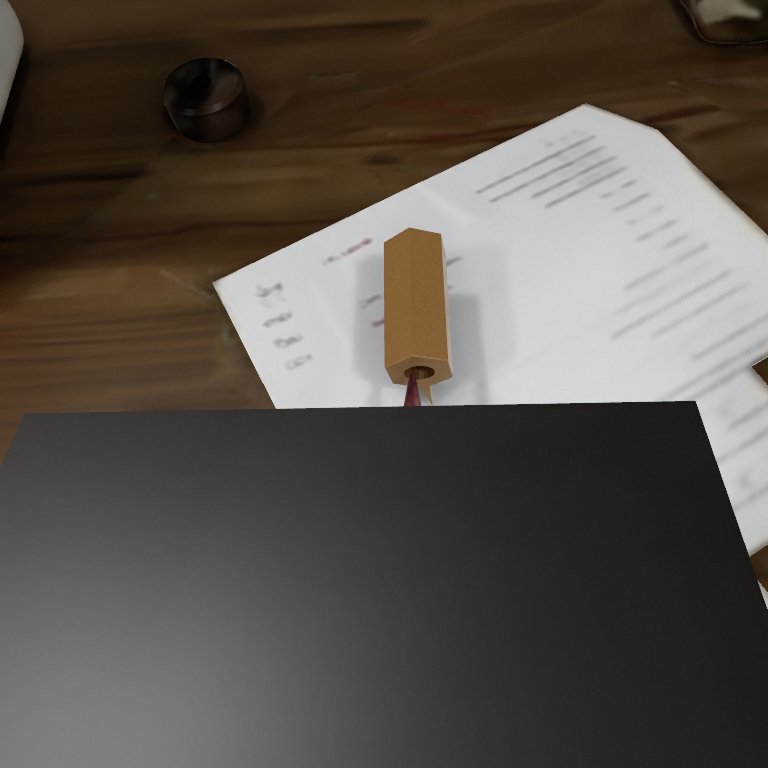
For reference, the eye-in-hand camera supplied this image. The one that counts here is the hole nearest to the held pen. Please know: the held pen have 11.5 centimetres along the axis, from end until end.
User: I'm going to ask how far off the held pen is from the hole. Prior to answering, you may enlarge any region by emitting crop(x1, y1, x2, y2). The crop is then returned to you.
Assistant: crop(350, 310, 450, 410)
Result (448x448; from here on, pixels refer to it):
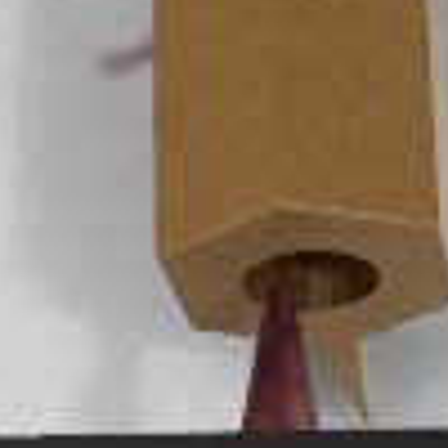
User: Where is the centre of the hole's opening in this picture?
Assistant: (310, 281)
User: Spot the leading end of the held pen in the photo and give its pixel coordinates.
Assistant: (279, 285)
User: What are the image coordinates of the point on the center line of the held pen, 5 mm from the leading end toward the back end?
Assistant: (279, 344)
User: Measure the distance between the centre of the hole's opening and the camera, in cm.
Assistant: 20.8 cm
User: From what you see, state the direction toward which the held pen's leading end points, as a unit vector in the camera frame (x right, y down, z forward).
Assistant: [0.02, -0.86, 0.51]
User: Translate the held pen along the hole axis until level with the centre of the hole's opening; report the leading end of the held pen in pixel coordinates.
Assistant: (278, 255)
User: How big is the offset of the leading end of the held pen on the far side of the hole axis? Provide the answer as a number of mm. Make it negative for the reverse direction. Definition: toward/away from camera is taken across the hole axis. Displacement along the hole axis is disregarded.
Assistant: -4.4
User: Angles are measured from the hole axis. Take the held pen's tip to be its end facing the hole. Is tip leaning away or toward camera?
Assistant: away
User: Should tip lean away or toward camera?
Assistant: toward
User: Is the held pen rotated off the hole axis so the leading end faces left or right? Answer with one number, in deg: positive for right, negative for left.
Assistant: 1
